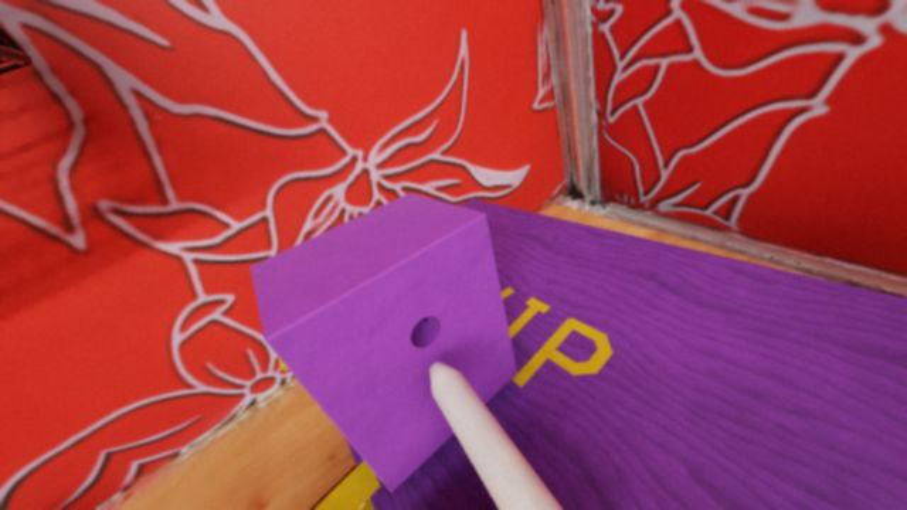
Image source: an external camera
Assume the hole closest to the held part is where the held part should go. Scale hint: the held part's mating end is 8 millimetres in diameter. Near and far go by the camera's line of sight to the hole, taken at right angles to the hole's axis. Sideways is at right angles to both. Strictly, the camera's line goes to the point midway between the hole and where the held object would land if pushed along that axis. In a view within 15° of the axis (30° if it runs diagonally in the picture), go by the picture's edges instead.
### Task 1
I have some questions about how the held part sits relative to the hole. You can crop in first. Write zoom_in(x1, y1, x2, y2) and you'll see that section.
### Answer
zoom_in(350, 260, 550, 460)
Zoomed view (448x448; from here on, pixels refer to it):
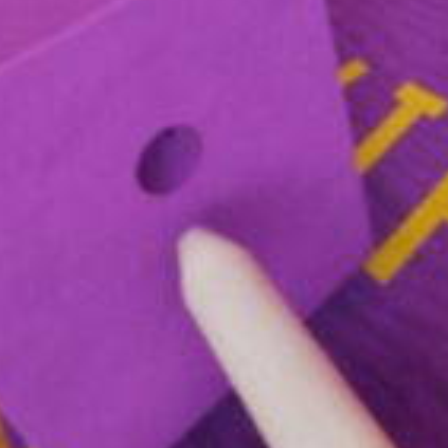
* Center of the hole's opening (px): (171, 160)
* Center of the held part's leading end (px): (193, 240)
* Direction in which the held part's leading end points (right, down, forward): [-0.48, -0.35, 0.80]
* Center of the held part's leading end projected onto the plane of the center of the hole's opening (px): (150, 194)
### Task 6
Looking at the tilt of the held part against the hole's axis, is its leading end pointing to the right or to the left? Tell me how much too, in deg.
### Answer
7.1° right
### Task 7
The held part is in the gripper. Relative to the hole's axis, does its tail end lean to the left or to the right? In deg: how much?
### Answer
7.1° left
